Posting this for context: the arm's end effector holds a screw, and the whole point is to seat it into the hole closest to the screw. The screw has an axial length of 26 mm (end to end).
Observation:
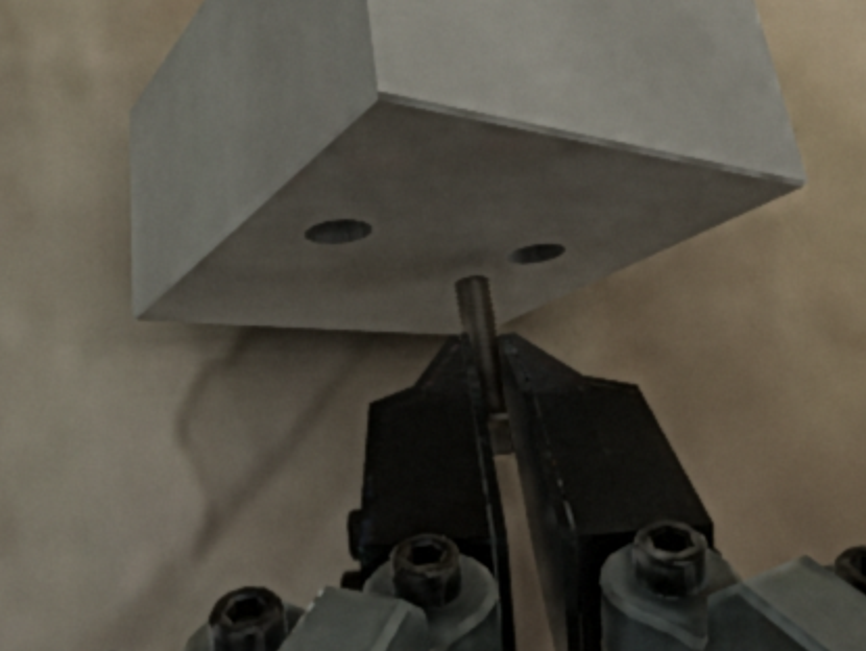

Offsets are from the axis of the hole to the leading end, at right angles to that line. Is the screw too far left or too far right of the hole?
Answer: left

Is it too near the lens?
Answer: Yes

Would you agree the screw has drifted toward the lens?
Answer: Yes

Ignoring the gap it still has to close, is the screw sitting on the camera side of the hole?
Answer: Yes
